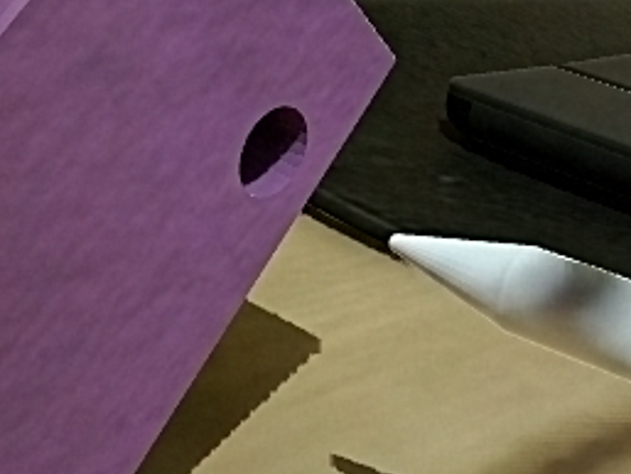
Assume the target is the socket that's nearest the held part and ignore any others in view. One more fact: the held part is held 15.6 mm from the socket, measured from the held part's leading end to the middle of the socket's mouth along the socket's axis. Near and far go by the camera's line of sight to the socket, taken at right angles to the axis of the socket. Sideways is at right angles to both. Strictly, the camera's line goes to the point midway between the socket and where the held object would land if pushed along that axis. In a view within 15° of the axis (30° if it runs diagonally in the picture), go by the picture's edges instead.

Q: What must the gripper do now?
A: Tilt the held part's tail end 3.4 degrees down in the image, pivoting on its leading end. Shift the held part 3.6 mm up in the image and 5.6 mm toward the camera. Then push it straight in.
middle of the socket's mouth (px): (274,152)
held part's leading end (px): (391,241)
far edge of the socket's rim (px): (300,164)
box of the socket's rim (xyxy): [238, 106, 307, 197]
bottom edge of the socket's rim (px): (253,196)
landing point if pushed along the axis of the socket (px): (288,193)
